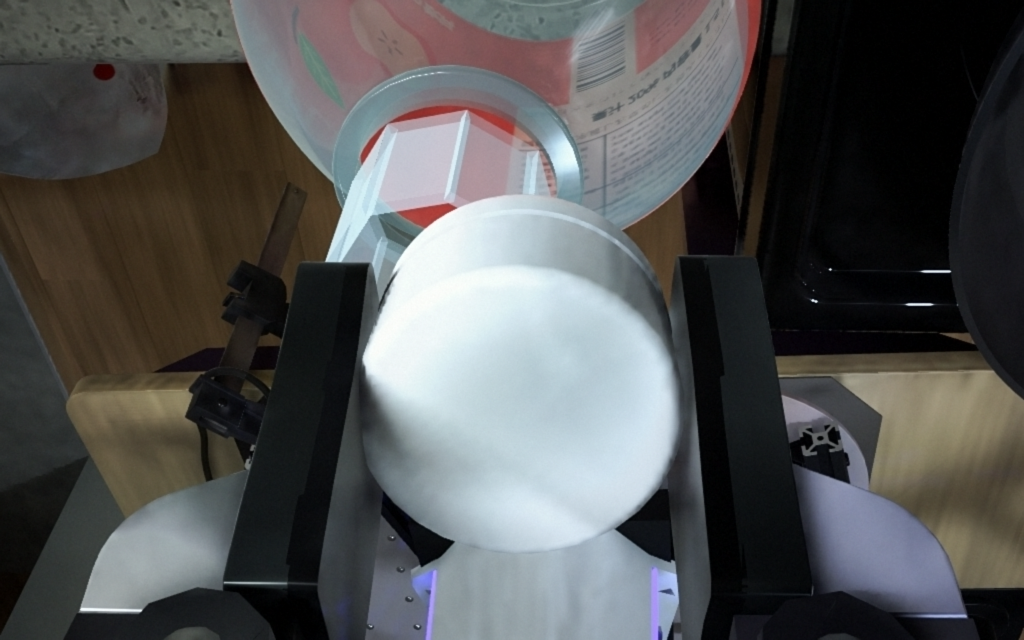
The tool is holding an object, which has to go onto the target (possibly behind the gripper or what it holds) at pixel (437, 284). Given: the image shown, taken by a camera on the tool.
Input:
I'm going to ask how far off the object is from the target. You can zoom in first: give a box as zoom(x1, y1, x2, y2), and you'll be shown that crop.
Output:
zoom(170, 10, 800, 640)
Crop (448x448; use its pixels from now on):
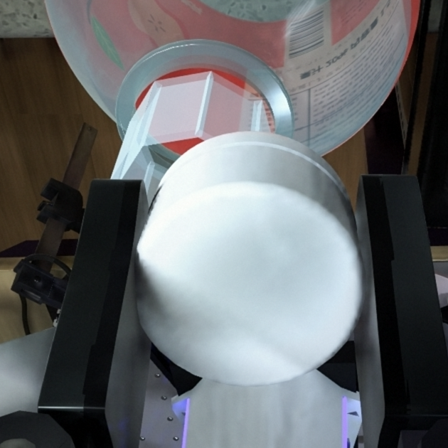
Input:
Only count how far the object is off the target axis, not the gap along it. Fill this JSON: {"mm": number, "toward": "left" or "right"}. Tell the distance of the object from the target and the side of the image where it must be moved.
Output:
{"mm": 10, "toward": "left"}
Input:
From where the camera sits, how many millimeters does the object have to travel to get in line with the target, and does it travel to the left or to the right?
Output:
10 mm, to the left
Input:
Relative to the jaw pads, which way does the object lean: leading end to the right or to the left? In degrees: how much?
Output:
right, 1.3°
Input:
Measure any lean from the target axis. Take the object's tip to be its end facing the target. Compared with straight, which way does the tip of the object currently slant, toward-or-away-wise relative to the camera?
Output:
Away from the camera
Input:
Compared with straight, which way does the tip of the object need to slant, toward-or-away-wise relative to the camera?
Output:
Toward the camera
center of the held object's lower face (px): [251, 227]
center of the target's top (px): [190, 195]
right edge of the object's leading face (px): [351, 243]
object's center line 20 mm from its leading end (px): [244, 293]
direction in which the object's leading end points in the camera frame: [0.05, -0.41, 0.91]
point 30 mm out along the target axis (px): [161, 343]
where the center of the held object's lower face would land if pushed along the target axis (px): [254, 200]
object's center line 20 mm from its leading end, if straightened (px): [242, 329]
